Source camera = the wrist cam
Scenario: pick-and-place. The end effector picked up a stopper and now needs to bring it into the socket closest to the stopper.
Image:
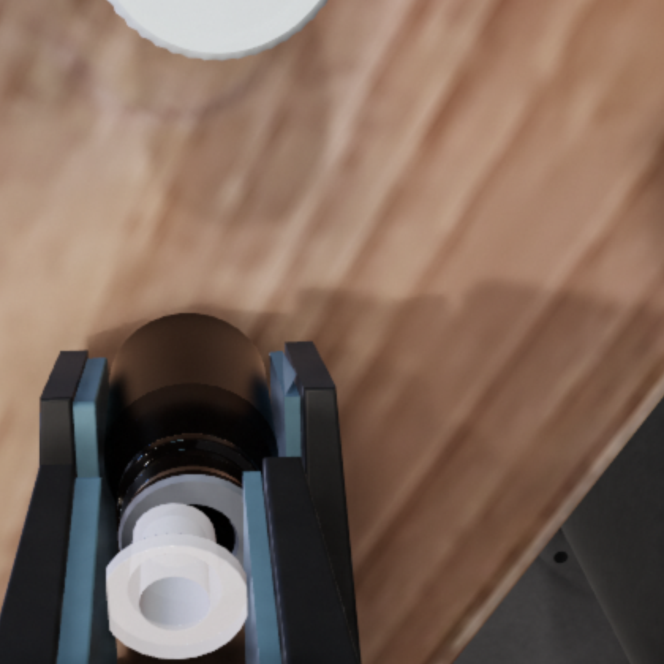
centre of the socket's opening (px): (193, 543)
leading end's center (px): (174, 535)
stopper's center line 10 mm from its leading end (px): (174, 590)
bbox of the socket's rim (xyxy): [150, 506, 235, 578]
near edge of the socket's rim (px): (192, 506)
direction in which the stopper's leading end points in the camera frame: [0.01, -0.50, 0.86]
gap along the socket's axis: 5 mm
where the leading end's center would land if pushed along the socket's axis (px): (173, 511)
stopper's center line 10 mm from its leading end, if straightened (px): (174, 584)
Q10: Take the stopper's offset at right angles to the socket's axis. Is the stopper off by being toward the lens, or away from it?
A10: Toward the lens, 5 mm.
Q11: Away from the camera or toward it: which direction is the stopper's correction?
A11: Away from the camera.
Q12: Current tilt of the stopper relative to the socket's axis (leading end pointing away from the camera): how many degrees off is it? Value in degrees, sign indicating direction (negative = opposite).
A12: -5
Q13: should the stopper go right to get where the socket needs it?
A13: yes
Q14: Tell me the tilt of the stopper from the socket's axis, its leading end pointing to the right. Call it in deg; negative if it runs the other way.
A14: 0
